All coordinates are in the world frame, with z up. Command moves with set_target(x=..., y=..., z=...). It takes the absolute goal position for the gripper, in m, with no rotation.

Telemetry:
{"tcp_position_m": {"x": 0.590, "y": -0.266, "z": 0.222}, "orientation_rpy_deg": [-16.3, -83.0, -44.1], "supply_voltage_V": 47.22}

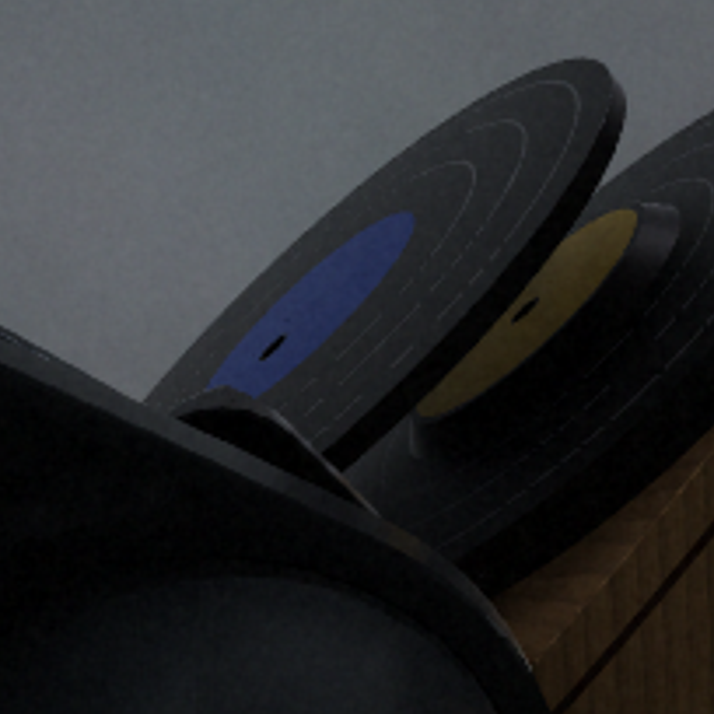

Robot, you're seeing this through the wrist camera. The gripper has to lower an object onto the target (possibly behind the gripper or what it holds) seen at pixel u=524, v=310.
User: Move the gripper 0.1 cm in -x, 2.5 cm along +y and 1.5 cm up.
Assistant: set_target(x=0.589, y=-0.241, z=0.237)
